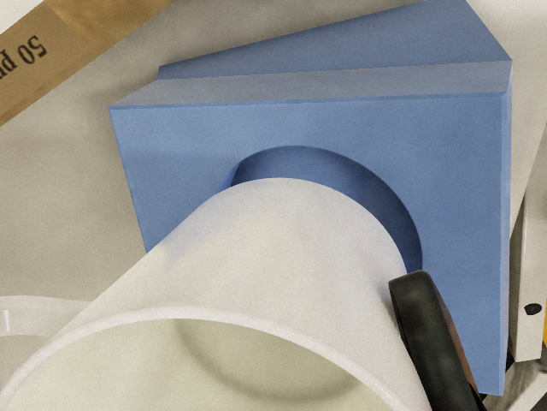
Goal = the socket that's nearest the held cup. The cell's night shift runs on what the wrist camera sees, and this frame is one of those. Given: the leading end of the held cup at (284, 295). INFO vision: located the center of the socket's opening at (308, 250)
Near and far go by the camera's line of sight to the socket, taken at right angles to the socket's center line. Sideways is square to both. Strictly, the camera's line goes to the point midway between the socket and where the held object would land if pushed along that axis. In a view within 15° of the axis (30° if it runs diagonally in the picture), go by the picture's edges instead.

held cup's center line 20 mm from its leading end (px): (272, 331)
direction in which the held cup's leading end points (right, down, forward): [0.16, -0.30, 0.94]
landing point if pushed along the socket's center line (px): (316, 242)
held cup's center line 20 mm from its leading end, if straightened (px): (255, 341)

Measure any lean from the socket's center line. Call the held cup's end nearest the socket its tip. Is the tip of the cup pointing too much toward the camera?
No

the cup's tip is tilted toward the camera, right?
no

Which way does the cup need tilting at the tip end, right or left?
Right

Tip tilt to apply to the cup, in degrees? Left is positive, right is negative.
-6°

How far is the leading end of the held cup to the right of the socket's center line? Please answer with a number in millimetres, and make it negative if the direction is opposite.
0.8

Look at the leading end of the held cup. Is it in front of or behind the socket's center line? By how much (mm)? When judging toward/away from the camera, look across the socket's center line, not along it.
4.1 mm in front
